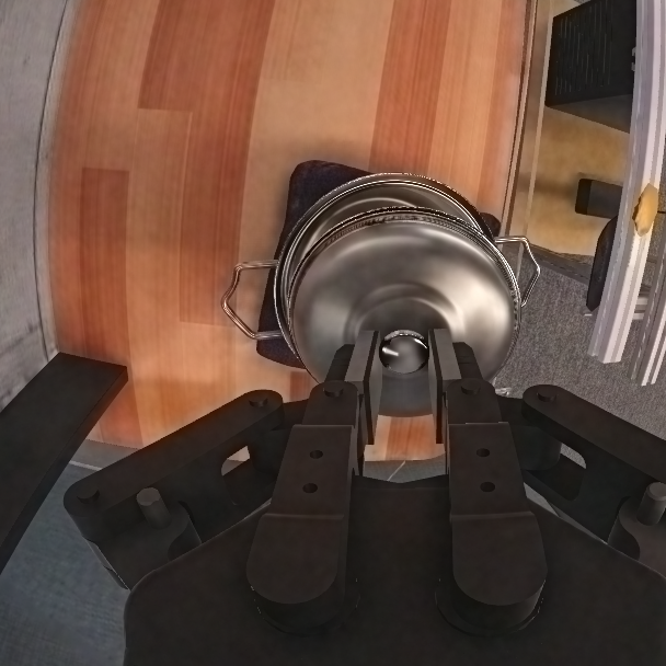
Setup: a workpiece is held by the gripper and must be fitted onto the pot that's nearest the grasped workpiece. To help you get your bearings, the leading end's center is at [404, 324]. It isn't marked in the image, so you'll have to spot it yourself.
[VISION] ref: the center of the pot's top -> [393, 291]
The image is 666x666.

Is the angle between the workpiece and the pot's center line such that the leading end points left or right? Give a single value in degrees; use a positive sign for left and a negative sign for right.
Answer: -15
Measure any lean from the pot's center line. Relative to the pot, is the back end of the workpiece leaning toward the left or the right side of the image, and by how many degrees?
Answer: Toward the left side, 15 degrees
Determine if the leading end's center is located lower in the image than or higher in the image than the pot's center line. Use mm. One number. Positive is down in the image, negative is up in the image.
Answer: +7.1
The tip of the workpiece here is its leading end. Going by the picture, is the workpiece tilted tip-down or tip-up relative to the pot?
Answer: tip-up
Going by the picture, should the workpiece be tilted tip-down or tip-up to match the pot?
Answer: tip-down
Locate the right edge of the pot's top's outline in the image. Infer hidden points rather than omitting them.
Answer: [496, 282]
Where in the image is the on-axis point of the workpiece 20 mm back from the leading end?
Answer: [404, 351]
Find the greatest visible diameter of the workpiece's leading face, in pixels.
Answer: 235 px
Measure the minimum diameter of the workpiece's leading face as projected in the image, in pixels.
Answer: 209 px
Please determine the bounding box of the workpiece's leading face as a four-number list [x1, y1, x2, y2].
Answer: [287, 205, 521, 415]
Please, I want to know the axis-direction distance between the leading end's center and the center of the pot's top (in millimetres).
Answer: 18.4 mm
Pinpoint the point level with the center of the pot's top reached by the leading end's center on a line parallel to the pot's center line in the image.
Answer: [392, 307]
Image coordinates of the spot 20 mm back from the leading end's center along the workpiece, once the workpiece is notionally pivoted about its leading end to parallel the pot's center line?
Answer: [419, 345]
